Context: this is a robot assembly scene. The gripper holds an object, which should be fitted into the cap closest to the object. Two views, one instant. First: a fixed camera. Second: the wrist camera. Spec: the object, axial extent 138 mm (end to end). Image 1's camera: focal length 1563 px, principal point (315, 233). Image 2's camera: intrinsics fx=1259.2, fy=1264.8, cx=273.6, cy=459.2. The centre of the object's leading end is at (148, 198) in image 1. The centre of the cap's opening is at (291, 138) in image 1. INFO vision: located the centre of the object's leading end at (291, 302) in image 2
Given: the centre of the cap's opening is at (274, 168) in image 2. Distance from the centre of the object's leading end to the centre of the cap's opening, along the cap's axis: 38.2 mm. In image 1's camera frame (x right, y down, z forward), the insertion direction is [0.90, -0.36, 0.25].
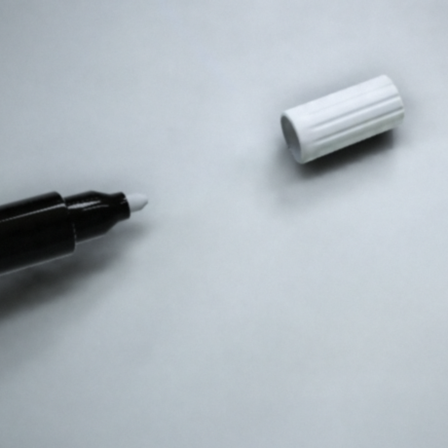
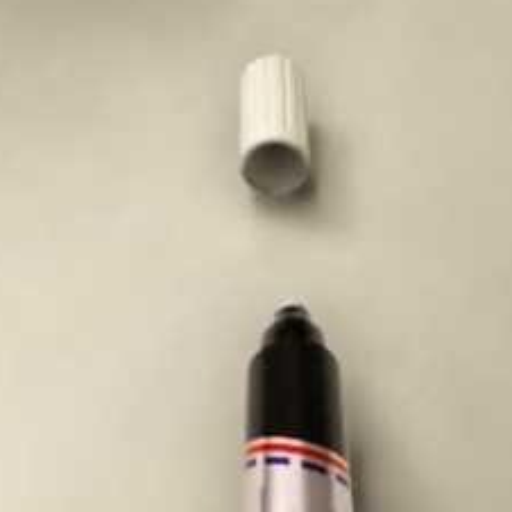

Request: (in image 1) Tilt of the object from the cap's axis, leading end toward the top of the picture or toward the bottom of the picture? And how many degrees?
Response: down, 5°
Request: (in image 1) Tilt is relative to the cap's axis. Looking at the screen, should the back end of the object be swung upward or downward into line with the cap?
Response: downward
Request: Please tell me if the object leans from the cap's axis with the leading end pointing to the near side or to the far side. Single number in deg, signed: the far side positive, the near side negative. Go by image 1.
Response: 10
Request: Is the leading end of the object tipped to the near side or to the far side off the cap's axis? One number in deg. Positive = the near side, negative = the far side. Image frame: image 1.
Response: -10
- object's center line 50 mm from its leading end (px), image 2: (297, 499)
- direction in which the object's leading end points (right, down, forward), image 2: [-0.01, -0.65, 0.76]
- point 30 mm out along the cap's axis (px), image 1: (176, 181)
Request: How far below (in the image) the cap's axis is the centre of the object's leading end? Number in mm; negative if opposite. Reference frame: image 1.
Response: 1
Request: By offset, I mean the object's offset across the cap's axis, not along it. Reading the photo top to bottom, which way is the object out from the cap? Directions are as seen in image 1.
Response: Toward the bottom
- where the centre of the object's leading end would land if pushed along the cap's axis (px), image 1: (296, 142)
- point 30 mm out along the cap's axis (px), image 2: (277, 277)
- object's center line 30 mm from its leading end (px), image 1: (26, 233)
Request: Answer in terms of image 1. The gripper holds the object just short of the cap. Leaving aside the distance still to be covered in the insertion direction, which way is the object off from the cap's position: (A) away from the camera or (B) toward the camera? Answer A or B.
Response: B
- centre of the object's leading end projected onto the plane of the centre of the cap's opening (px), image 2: (286, 159)
